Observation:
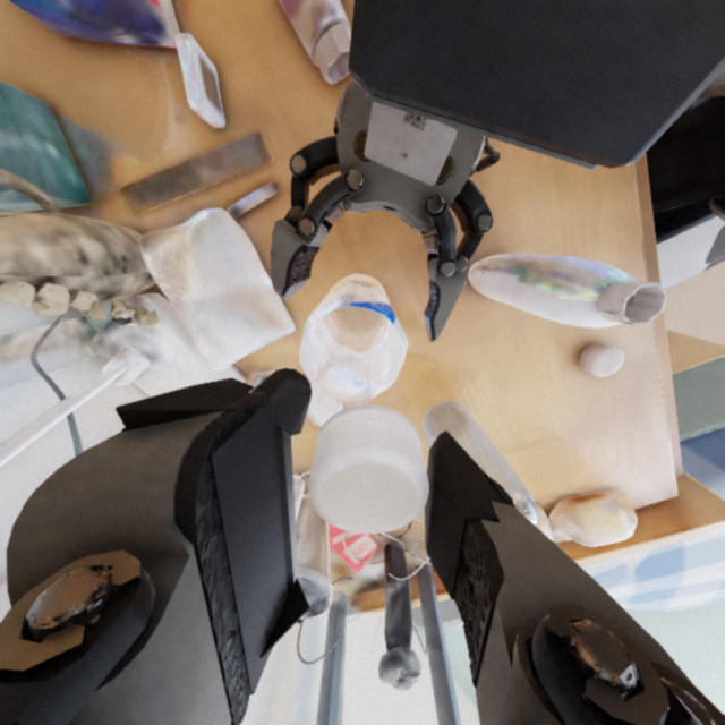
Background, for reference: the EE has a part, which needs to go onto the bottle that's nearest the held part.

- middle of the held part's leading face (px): [368, 446]
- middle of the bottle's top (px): [343, 390]
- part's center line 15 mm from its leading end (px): [368, 490]
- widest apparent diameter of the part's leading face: 103 px
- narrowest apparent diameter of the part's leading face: 78 px
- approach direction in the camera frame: [0.01, -0.37, 0.93]
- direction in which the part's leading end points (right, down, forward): [0.02, -0.44, 0.90]
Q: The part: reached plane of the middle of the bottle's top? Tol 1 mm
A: no
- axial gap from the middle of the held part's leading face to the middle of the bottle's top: 34.5 mm
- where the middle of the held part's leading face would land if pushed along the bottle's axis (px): [366, 390]
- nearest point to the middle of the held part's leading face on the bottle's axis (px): [334, 446]
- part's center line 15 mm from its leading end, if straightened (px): [369, 487]
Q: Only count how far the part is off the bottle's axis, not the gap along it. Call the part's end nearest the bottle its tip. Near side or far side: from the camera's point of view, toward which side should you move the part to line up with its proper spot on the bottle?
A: Far side
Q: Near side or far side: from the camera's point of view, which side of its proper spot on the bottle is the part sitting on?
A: Near side
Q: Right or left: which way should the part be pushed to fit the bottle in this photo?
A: It should be pushed to the left.
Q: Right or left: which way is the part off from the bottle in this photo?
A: It's off to the right.
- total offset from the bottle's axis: 9.7 mm
